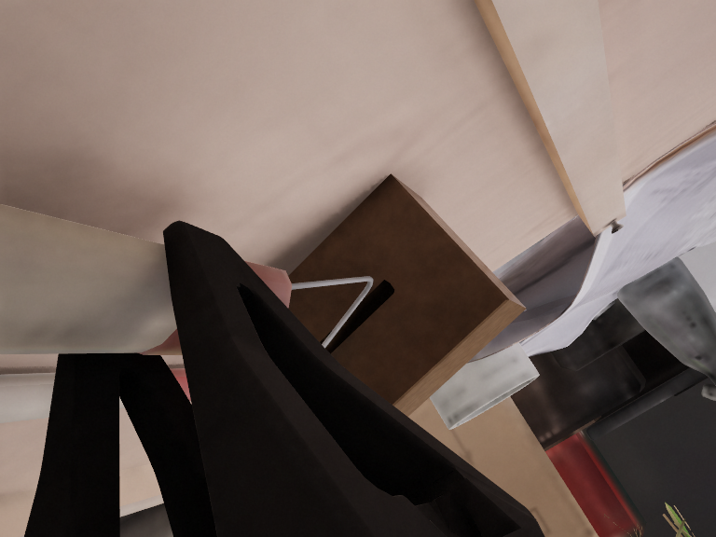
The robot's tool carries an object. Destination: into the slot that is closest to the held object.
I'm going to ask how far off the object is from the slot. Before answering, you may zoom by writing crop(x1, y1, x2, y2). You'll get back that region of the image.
crop(230, 220, 410, 400)
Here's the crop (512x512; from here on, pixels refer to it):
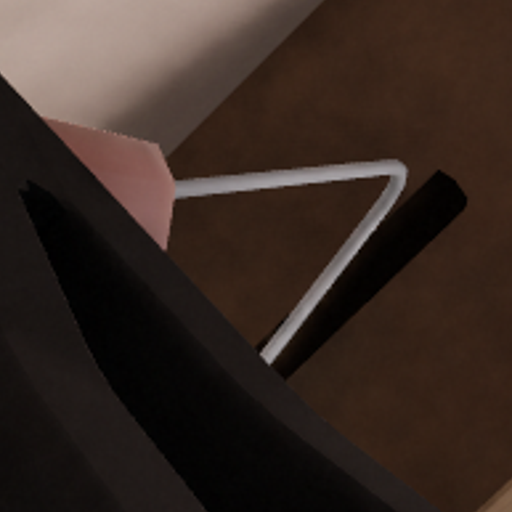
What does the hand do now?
Twist the object 8° clockwise, as seen from its tail end. Then slide it straight in.
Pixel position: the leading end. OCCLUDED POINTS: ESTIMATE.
(322, 288)
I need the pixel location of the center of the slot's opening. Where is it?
(336, 300)
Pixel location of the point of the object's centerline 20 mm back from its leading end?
(242, 279)
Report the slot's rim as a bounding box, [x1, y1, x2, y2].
[203, 165, 473, 432]
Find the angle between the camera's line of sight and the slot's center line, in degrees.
21°
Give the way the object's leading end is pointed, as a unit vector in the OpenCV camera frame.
[0.36, 0.11, 0.93]
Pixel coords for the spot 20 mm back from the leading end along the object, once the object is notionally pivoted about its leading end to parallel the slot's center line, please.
(245, 277)
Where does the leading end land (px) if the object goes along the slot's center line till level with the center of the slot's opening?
(331, 290)
